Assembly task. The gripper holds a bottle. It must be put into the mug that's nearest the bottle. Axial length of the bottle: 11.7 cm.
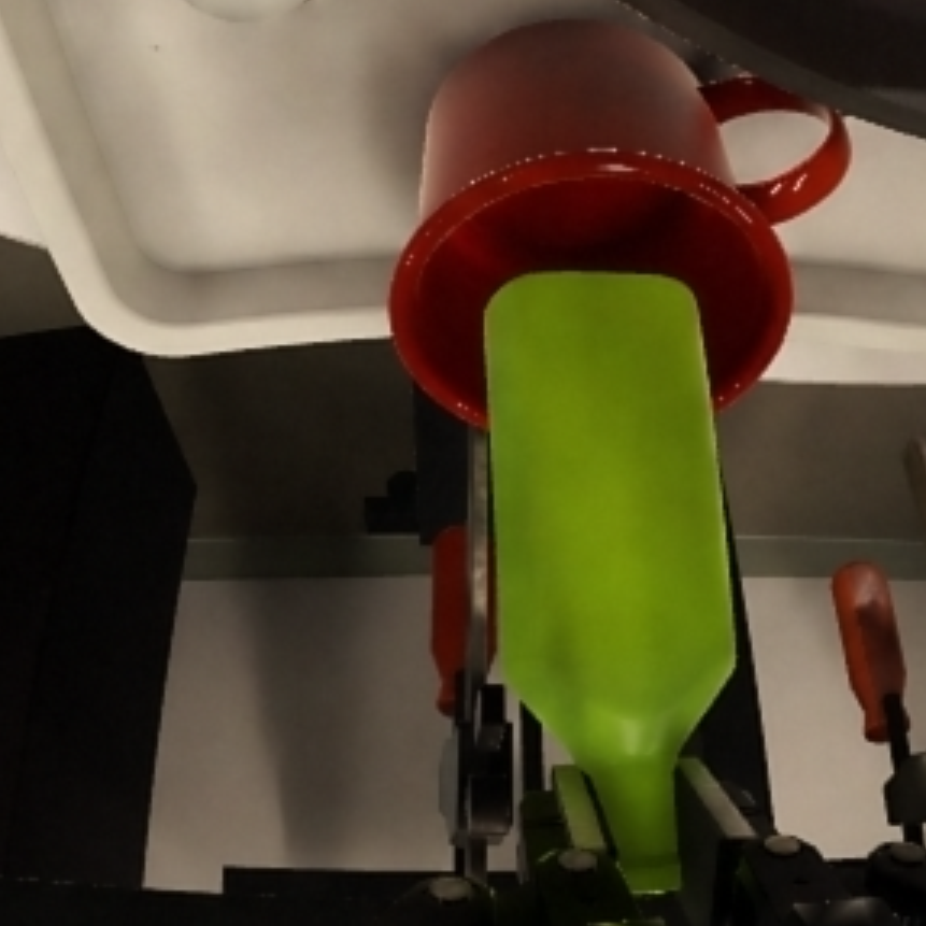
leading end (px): (590, 308)
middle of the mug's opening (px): (593, 327)
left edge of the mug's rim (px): (413, 351)
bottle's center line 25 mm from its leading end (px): (600, 414)
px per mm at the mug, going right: 4.5
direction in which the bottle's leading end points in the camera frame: [-0.04, -0.99, 0.14]
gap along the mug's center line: 5.3 mm
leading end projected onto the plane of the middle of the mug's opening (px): (587, 292)
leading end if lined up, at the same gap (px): (595, 344)
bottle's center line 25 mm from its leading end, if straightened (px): (600, 395)

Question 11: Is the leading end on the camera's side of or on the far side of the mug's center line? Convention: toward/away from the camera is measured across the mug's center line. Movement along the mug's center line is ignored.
camera's side

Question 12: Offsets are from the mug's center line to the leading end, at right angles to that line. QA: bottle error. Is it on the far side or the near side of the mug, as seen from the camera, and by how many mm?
Near side, 11.0 mm

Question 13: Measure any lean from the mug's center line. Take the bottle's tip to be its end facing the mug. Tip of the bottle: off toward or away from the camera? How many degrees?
Toward, 16°

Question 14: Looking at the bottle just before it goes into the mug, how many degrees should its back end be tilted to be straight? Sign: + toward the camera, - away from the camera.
+16°

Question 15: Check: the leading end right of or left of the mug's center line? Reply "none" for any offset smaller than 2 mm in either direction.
none
